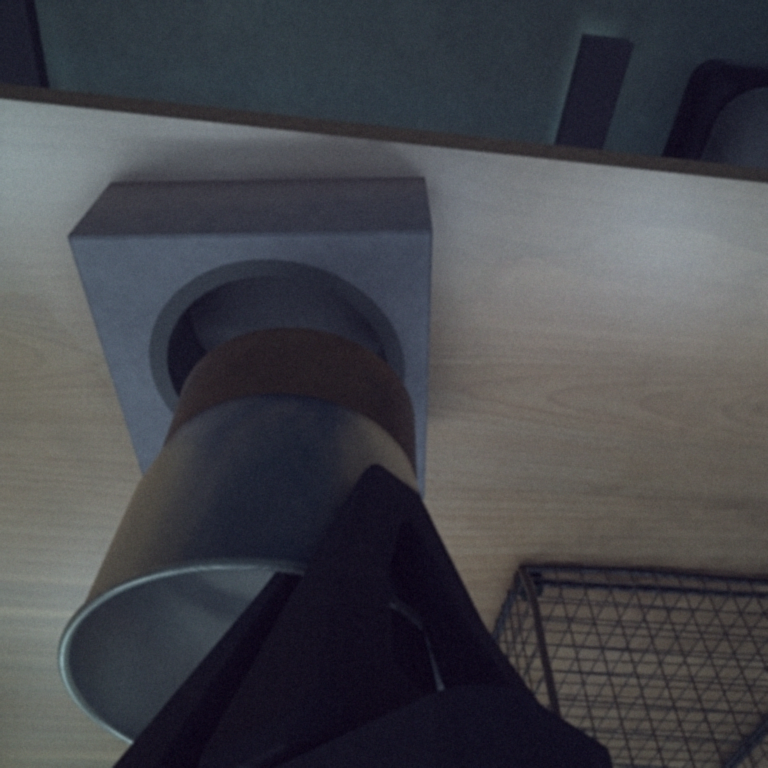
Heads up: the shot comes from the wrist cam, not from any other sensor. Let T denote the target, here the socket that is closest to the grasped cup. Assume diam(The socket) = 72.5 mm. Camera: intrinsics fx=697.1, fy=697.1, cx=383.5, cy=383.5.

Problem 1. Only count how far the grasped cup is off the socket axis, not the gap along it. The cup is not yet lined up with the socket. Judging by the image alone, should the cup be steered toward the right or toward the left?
Toward the left
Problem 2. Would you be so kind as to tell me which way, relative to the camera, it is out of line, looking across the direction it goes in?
Toward the camera
